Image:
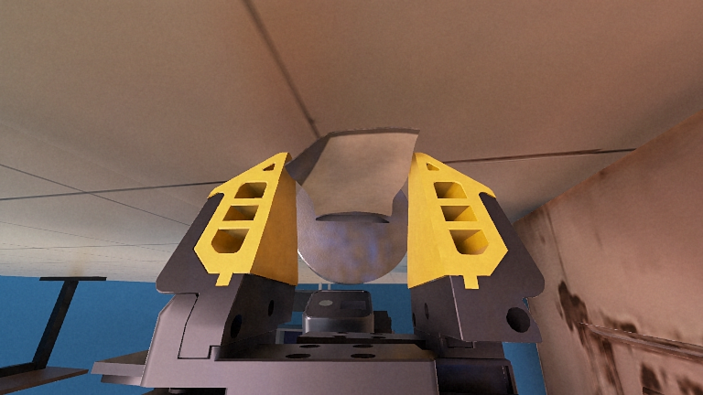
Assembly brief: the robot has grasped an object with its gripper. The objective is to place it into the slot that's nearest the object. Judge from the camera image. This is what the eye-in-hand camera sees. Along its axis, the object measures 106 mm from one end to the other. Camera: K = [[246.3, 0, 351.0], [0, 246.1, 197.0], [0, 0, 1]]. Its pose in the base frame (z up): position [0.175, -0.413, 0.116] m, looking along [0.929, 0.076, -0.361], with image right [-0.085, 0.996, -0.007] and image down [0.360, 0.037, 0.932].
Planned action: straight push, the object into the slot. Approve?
No. Swing the object's rear end 5° to the right and 2° away from the viewer, pivoting on its leading end. Shift the object 0.8 mm to the right and 2.2 mm toward the viewer. Then guide it straight in.
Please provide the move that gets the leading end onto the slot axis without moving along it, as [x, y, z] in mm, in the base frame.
[0.0, 0.2, 2.3]
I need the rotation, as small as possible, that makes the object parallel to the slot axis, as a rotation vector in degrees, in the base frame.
[0, -1, -5]
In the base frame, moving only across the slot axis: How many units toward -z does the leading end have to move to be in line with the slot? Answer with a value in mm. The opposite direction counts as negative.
-2.3
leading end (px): (353, 213)
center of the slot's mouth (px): (352, 218)
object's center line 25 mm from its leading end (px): (353, 202)
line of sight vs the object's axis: 17°
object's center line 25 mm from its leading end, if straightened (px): (356, 202)
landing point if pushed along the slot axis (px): (352, 215)
